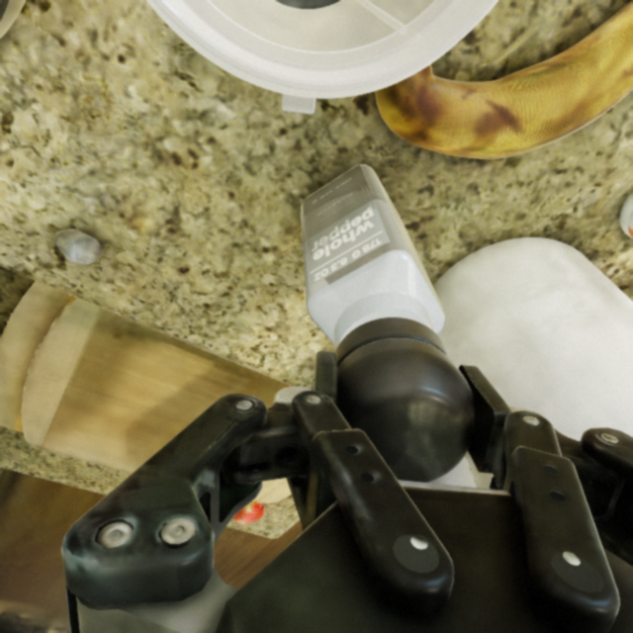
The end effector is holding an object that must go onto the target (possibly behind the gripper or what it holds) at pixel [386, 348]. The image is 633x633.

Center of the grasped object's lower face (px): [389, 367]
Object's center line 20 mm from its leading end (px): [395, 399]
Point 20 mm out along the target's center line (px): [395, 382]
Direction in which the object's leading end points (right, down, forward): [0.04, -0.49, 0.87]
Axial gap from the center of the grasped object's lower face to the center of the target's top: 11.1 mm
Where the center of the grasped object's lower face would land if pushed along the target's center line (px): [384, 348]
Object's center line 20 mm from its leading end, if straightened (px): [399, 404]

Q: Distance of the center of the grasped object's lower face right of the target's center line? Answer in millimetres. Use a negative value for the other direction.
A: -0.8

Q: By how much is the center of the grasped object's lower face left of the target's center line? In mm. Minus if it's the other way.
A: +0.8

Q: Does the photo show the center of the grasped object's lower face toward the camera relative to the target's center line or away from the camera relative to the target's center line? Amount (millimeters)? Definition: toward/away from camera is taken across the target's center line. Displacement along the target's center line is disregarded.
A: 0.2 mm toward

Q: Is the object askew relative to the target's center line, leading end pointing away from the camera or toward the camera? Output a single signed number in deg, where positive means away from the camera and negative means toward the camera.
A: +9

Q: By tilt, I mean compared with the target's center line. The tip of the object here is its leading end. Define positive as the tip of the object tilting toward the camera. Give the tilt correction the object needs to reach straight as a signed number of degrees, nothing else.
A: 9

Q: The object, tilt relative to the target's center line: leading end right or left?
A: Right

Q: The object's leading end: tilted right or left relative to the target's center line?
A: Right
